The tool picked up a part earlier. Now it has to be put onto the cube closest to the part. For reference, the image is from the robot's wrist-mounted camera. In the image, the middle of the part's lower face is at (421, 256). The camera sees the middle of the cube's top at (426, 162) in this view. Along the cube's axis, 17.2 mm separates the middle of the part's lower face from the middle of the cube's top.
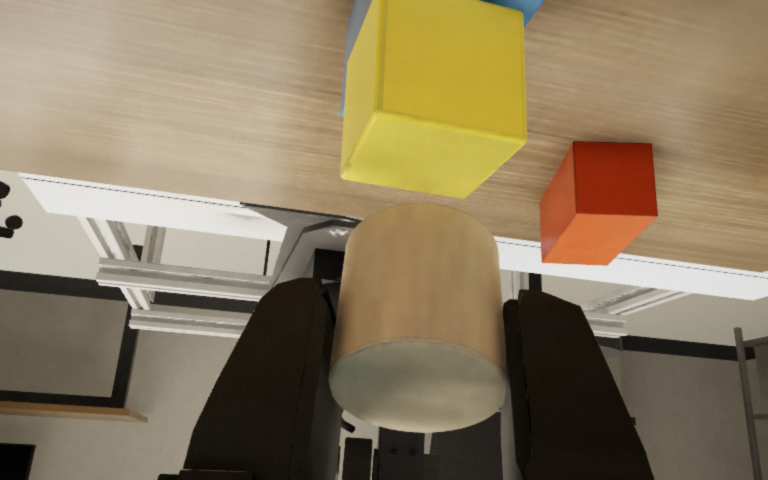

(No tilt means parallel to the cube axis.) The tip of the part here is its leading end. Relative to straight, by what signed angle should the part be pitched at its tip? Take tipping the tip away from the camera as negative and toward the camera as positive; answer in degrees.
+24°
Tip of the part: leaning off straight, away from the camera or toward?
Away
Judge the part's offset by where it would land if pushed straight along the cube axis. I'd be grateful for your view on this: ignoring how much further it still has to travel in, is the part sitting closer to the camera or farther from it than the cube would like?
farther
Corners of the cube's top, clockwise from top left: (373, 112), (530, 142), (466, 200), (337, 180)
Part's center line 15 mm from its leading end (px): (419, 318)
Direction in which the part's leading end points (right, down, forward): [0.07, -0.73, 0.68]
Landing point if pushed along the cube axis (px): (423, 177)
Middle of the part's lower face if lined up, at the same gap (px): (424, 245)
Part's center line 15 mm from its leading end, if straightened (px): (419, 331)
